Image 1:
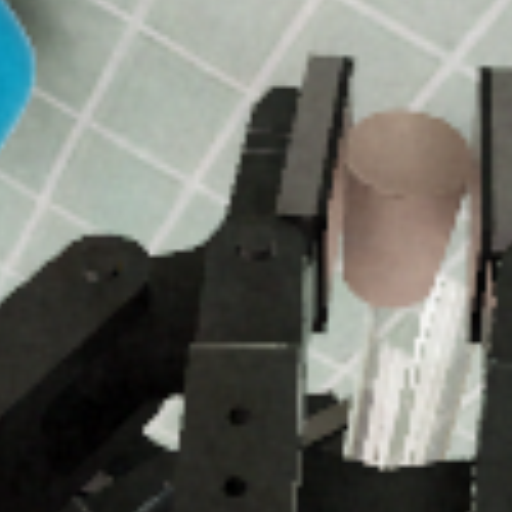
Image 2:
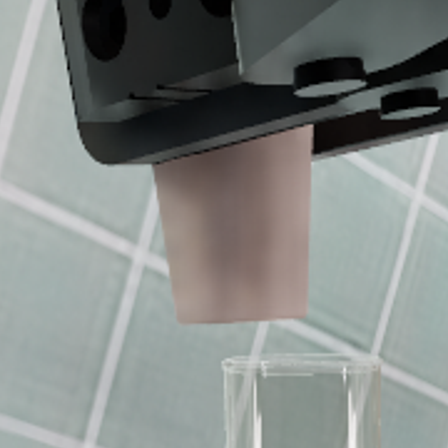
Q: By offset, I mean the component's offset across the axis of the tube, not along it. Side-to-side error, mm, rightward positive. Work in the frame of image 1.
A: -7.0 mm

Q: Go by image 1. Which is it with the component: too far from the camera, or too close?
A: Too far from the camera, 2.8 mm.

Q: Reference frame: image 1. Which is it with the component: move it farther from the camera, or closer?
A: Move it closer to the camera, 2.8 mm.

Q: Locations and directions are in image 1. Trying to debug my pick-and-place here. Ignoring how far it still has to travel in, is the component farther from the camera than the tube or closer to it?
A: Farther

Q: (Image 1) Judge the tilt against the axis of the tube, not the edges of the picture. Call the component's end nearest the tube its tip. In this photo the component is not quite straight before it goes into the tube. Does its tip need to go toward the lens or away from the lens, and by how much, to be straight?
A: Away from the lens, 3°

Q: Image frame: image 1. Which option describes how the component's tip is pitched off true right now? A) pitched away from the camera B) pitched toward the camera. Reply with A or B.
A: B

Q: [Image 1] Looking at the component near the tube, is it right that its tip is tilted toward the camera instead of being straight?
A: Yes
